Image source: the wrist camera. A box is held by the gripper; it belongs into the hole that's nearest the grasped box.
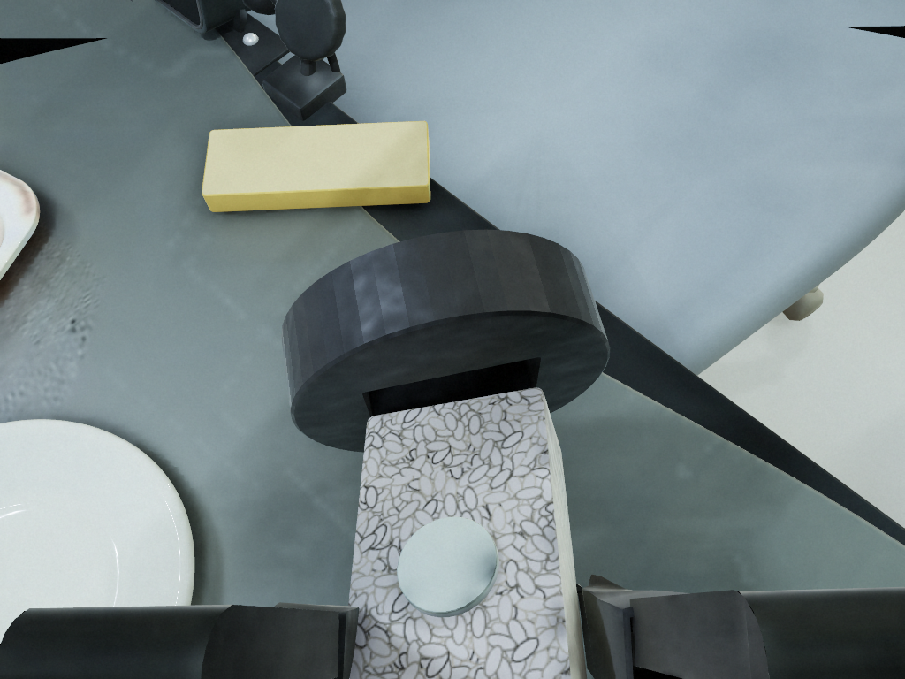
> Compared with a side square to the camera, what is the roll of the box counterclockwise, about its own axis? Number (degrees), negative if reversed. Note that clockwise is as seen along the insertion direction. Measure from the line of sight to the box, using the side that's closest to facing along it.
14.5
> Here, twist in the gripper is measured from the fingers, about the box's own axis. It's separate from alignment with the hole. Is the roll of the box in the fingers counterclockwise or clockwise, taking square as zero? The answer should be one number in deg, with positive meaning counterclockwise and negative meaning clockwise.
13.5
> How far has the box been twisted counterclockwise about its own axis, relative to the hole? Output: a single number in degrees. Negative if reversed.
11.9
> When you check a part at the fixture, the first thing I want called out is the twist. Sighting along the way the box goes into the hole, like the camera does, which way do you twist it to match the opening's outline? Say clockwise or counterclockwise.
clockwise
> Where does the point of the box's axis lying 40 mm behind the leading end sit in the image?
(467, 612)
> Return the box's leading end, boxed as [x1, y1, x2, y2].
[366, 384, 561, 472]
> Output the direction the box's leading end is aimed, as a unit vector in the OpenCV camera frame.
[0.00, -0.72, 0.70]
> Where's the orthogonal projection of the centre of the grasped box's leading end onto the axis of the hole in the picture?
(463, 436)
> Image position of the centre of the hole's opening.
(453, 394)
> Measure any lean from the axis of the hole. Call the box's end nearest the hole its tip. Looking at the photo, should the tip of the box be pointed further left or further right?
It should be pointed further left.
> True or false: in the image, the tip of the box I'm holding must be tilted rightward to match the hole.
False
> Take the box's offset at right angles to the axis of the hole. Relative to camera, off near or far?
Near
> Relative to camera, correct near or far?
Far
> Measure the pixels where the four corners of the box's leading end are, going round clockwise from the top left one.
(366, 415), (542, 384), (561, 447), (398, 472)
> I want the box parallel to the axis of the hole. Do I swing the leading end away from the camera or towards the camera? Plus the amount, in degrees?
towards, 19.0 deg
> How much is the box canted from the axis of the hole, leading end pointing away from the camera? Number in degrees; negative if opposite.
19.0
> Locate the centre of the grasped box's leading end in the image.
(465, 431)
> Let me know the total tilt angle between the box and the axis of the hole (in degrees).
21.2 deg
